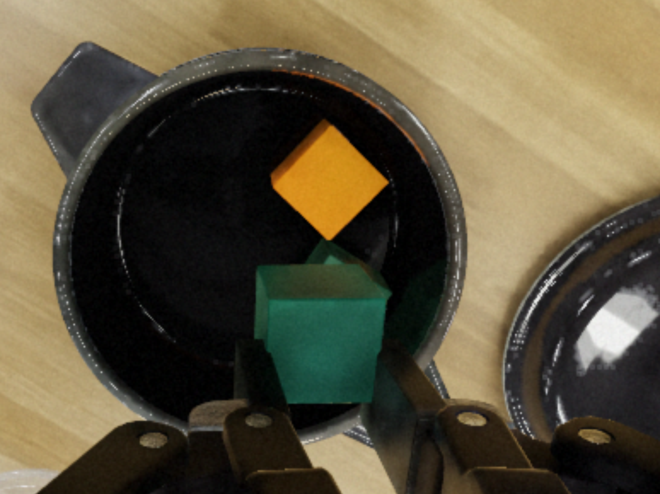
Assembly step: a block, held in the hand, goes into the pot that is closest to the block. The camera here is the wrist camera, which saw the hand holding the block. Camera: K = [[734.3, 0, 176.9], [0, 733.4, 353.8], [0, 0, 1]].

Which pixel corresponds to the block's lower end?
(305, 312)
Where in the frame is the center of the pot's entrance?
(255, 273)
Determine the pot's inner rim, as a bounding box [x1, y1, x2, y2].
[67, 69, 453, 440]
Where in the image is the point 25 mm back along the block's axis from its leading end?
(323, 352)
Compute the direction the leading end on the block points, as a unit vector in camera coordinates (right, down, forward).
[0.00, -0.41, 0.91]
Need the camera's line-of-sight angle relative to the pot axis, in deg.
16°
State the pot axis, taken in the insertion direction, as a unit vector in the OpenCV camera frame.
[0.09, -0.38, 0.92]
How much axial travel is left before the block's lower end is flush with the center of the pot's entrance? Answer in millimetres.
35.9 mm
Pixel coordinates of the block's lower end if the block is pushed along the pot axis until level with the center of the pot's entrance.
(296, 273)
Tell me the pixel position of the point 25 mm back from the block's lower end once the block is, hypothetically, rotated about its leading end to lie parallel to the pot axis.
(313, 348)
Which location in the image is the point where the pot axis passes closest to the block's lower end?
(256, 312)
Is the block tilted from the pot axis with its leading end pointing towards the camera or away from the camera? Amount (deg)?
Towards, 3°
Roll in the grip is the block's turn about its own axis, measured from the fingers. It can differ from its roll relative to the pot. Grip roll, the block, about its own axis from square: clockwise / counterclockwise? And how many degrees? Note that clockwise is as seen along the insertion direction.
Counterclockwise, 1°
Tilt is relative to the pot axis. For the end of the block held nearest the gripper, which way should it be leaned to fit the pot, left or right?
left
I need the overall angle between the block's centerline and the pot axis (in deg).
6°
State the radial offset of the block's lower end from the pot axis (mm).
12.3 mm
